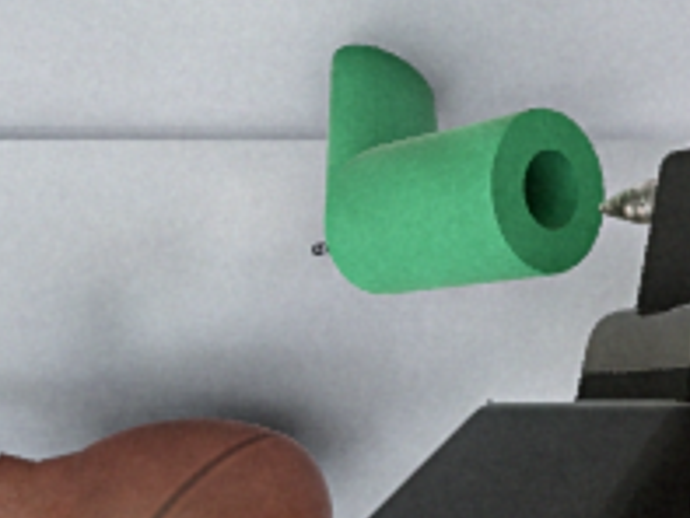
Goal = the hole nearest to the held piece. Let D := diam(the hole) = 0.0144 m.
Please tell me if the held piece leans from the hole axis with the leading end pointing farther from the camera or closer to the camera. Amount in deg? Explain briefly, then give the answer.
Leading end at (600,209)
10 mm back along its center line: (650,201)
If it were straight, that would be at (646,201)
The difference has a component of 3.5 px farther from the camera
At about 3.66 px/mm, that's 3.5 / 3.66 = 1.0 mm
Its tail end leans asin(1.0 / 10) = 6° that way, so its leading end points closer to the camera
Final answer: Closer, 6 degrees

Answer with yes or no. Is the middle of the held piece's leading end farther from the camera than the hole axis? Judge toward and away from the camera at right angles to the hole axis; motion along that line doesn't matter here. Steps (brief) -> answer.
Leading end at (600,209), hole at (552,189)
Gap along the axis ≈ 12.3 mm
Pushed straight in, it lands at (547,217)
Its miss has a component of 7.7 px closer to the camera
Scale that way ≈ 3.9 px/mm
Offset = 7.7 / 3.9 = 2.0 mm
Final answer: No
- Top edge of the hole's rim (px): (546,149)
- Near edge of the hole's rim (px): (523,193)
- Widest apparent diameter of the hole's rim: 81 px
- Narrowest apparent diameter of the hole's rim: 55 px
